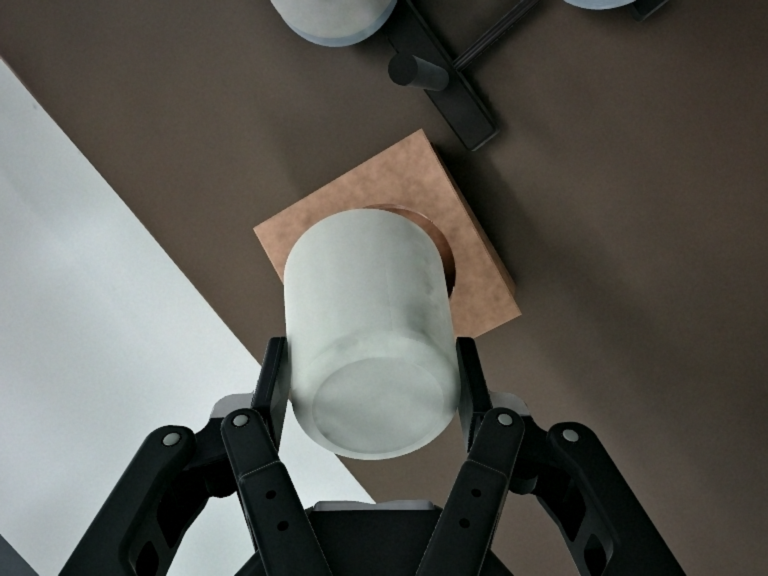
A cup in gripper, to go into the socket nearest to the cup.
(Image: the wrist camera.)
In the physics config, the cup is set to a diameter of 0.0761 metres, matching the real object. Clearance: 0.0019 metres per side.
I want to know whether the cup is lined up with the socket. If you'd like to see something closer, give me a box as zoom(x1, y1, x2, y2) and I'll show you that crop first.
zoom(170, 150, 520, 500)
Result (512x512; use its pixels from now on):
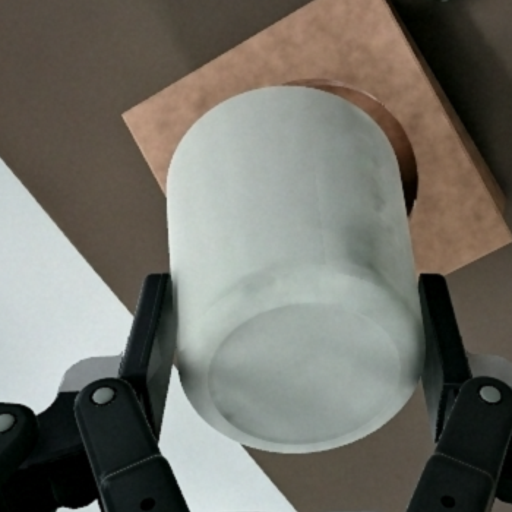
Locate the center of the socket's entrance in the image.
[314, 182]
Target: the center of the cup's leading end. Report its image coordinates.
[284, 194]
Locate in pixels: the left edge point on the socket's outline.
[214, 181]
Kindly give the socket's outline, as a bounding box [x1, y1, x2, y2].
[214, 78, 418, 284]
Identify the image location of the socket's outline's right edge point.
[418, 183]
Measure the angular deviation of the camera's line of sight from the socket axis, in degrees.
9°
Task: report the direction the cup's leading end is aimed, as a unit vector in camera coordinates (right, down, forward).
[-0.09, -0.51, 0.85]
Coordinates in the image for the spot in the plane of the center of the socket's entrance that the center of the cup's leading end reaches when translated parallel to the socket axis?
[305, 186]
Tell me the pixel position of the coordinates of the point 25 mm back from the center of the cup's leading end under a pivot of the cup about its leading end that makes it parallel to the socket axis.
[269, 200]
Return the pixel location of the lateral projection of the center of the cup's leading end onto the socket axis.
[295, 190]
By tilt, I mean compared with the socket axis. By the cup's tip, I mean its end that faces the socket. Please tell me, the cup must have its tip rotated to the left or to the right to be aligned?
To the right.
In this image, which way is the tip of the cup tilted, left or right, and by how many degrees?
Left, 12 degrees
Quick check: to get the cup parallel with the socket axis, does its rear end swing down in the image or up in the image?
up
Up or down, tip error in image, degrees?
Up 26°
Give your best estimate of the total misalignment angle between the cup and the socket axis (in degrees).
29°
